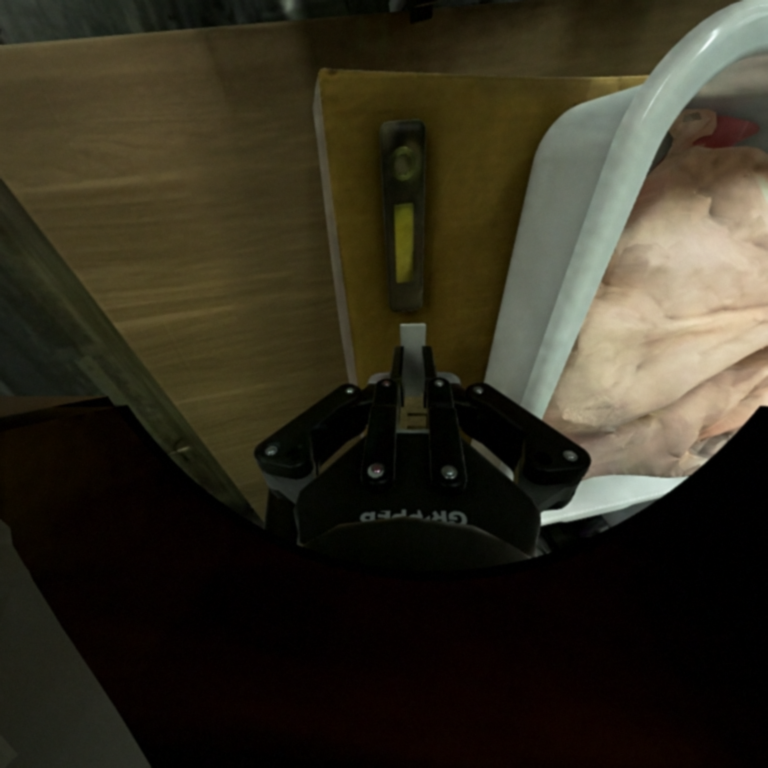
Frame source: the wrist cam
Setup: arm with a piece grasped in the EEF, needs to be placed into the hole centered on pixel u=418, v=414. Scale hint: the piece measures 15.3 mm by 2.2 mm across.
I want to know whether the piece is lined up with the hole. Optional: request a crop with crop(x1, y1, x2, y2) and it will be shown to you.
crop(350, 360, 470, 480)
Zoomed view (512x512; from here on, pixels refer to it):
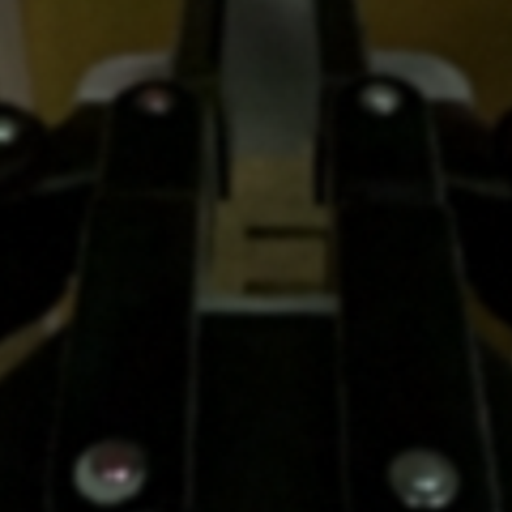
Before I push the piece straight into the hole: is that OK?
Not yet. Swing the piece's back end 3° to the near side, pivoting on its leading end. Move the piece 3.7 mm right and 3.0 mm to the far side. Then guide it straight in.
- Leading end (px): (270, 154)
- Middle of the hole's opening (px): (290, 233)
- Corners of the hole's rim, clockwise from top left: (244, 225), (336, 226), (337, 240), (244, 239)
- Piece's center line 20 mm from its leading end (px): (270, 56)
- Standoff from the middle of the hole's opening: 21.7 mm
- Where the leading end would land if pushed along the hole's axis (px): (269, 244)
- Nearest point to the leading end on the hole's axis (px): (292, 143)
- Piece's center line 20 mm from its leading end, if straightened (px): (270, 60)
